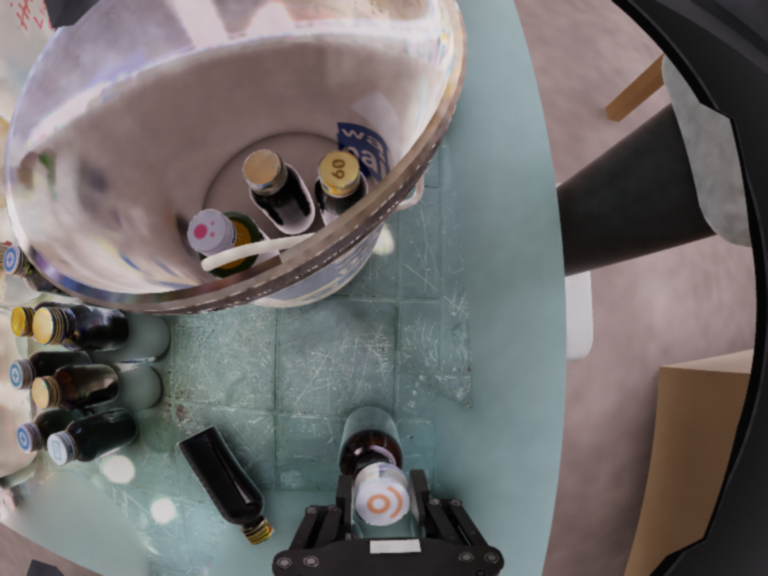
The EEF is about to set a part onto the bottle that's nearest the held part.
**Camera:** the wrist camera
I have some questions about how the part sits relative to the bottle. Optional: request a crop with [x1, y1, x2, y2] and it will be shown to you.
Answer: [330, 410, 430, 510]
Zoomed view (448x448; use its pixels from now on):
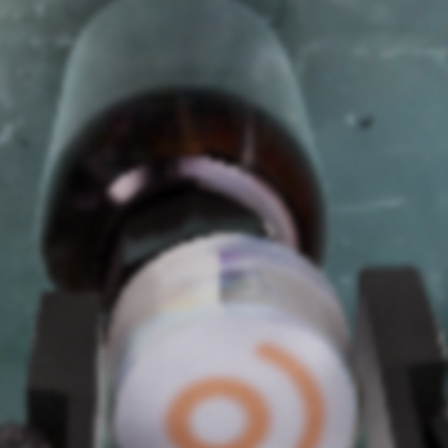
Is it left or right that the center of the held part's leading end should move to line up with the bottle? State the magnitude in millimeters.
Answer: left, 2.7 mm
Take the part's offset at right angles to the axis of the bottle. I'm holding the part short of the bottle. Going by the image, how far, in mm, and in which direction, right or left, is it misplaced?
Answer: 2.7 mm, right
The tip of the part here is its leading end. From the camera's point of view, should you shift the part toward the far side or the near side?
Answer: The far side
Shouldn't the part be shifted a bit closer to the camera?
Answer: No
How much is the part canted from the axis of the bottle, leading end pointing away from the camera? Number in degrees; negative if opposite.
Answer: -0.2
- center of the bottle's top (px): (201, 322)
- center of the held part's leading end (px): (225, 346)
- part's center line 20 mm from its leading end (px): (234, 416)
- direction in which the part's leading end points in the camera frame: [-0.06, 0.11, 0.99]
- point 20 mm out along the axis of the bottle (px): (207, 385)
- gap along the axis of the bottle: 12.6 mm
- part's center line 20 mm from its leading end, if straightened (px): (234, 416)
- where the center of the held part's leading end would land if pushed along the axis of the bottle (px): (220, 308)
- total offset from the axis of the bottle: 3.3 mm
